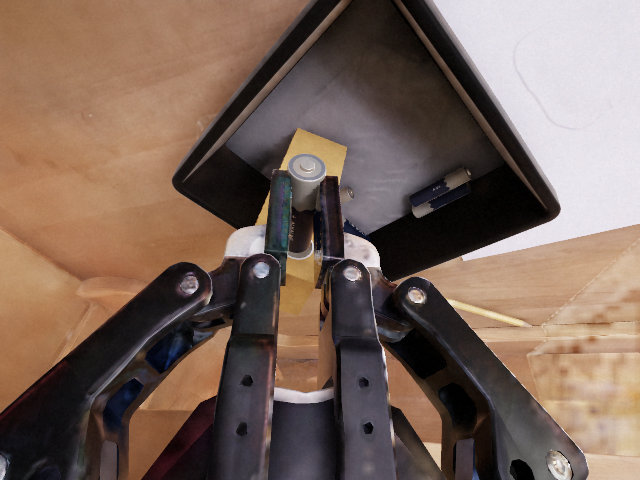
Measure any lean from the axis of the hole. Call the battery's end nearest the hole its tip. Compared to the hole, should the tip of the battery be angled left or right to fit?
Left.
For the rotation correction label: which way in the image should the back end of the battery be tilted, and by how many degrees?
Right, 8°
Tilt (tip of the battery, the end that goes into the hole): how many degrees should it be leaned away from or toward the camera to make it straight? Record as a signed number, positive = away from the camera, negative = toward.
-7°
